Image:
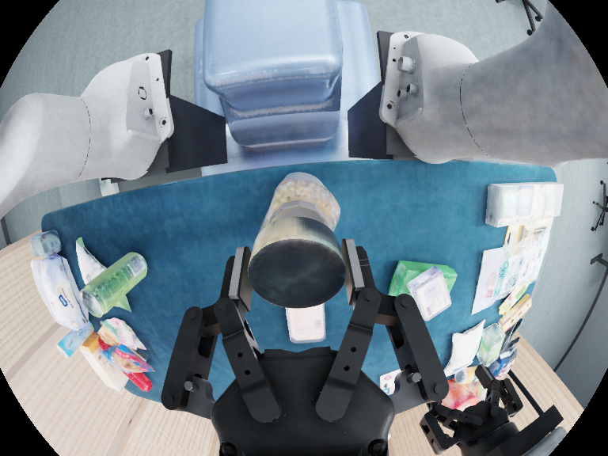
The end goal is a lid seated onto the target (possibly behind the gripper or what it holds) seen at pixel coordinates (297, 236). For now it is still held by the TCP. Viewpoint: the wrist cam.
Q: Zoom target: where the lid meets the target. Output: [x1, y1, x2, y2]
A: [230, 180, 380, 330]
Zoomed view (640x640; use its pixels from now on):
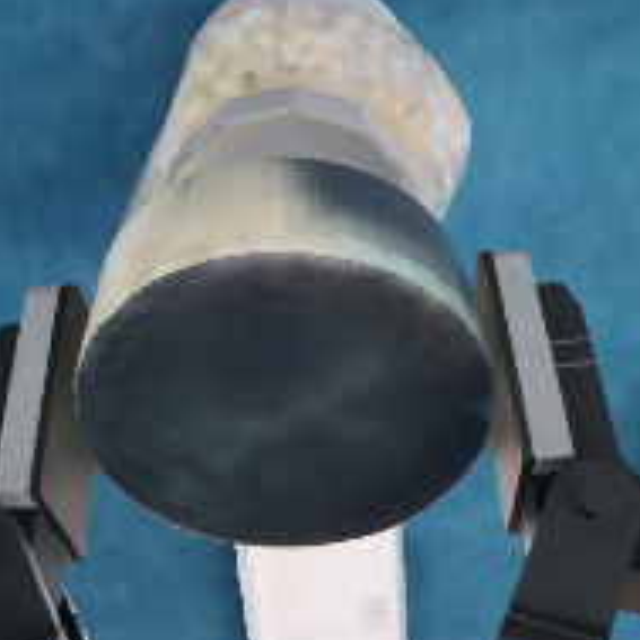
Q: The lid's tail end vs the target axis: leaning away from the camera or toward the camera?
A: Away
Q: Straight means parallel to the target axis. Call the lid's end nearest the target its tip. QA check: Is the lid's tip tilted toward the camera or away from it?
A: The tip is tilted 14° toward the camera.
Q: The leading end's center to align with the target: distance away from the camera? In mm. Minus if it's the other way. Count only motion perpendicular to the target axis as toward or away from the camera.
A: +0.5
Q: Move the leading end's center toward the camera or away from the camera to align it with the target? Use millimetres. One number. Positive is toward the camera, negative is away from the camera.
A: -0.5
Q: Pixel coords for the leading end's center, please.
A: (283, 318)
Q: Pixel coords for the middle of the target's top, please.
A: (289, 240)
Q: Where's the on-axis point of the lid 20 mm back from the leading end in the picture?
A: (284, 403)
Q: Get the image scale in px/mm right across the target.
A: 5.0
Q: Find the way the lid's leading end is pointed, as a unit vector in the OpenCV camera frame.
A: [-0.03, -0.54, 0.84]
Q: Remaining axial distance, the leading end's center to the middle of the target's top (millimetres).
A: 38.4 mm
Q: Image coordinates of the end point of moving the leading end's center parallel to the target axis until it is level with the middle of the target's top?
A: (287, 238)
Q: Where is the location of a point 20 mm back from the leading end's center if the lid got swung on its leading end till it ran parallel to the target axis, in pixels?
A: (281, 375)
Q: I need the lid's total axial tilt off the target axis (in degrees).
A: 14°
